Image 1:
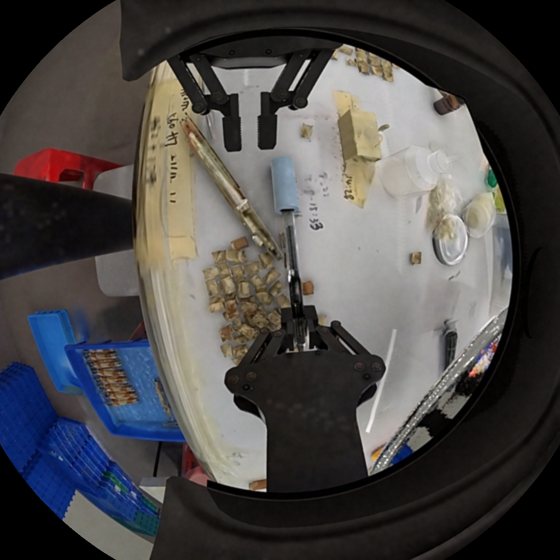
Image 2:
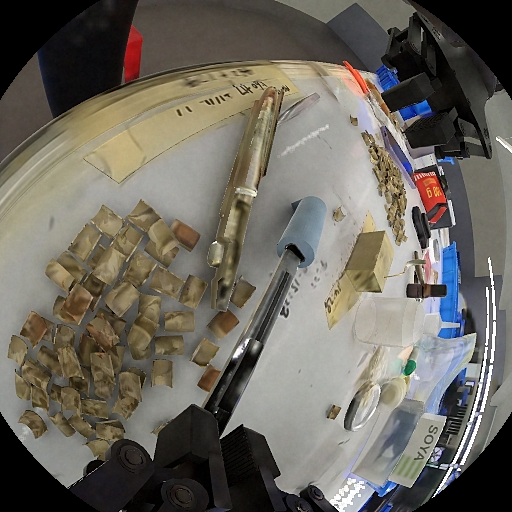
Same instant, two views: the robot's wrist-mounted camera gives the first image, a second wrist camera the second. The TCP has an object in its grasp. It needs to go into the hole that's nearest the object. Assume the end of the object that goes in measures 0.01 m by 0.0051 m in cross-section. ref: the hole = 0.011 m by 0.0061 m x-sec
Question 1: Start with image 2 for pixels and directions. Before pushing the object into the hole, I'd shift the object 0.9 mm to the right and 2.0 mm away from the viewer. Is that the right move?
No. That move goes the wrong way. Twist the object 11.1° clockwise, as seen from its rear end. Move the object 0.9 mm to the right and 2.0 mm toward the viewer. Then push it straight in.
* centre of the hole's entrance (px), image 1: (287, 210)
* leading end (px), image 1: (287, 212)
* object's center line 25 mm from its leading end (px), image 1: (290, 240)
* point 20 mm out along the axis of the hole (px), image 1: (289, 232)
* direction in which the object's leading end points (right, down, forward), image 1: [-0.09, -0.99, 0.08]
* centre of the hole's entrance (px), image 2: (295, 253)
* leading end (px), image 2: (292, 256)
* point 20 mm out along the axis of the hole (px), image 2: (283, 281)
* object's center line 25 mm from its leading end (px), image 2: (275, 293)
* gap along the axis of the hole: 1.0 mm
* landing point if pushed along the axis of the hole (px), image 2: (292, 255)
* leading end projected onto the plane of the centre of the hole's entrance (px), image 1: (287, 211)
